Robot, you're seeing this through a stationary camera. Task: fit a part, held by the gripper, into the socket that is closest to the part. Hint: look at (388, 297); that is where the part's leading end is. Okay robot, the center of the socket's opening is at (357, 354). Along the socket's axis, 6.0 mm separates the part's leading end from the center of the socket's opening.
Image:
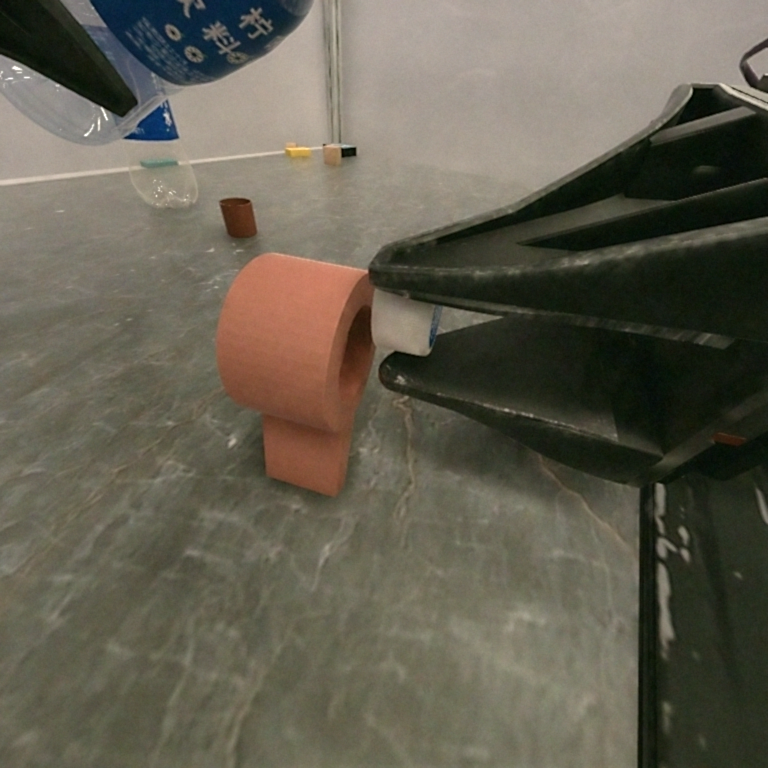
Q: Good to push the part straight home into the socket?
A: Not yet. Swing the part's rear end 3° farther from the camera, pivoting on its leading end. Shift the part 19.2 mm down in the image and 0.7 mm farther from the camera. Then guide it straight in.
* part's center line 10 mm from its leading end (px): (420, 303)
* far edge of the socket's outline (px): (369, 353)
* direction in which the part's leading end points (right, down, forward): [-0.95, -0.24, 0.21]
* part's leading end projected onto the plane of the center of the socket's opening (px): (369, 293)
